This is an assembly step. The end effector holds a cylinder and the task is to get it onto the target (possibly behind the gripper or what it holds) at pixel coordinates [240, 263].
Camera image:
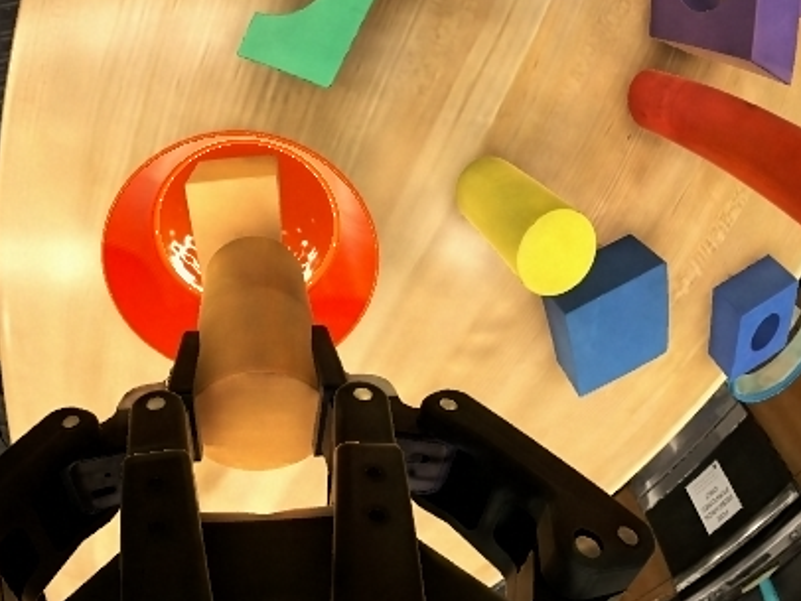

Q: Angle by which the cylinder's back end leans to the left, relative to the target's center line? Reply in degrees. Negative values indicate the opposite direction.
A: -4
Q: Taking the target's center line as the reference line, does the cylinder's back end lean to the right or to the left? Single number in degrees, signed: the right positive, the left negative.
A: 4
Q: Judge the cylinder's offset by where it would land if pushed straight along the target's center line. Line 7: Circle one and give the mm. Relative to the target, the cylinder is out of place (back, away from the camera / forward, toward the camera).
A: Forward, toward the camera, 5.4 mm
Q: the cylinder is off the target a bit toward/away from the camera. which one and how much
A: toward, 5.4 mm
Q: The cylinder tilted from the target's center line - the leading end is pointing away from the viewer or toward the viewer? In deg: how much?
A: away, 1 degree
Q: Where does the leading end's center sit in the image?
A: (254, 280)
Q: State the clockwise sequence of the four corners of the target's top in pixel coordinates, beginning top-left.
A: (183, 185), (277, 176), (288, 331), (211, 335)
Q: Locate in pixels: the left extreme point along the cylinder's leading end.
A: (204, 276)
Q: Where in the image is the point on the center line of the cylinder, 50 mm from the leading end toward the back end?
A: (258, 361)
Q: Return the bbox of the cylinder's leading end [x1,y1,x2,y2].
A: [204, 235, 303, 321]
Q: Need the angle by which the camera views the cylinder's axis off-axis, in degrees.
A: 29 degrees
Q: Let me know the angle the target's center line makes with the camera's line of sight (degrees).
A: 27 degrees
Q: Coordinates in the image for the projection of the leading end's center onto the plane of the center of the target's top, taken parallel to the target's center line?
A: (256, 254)
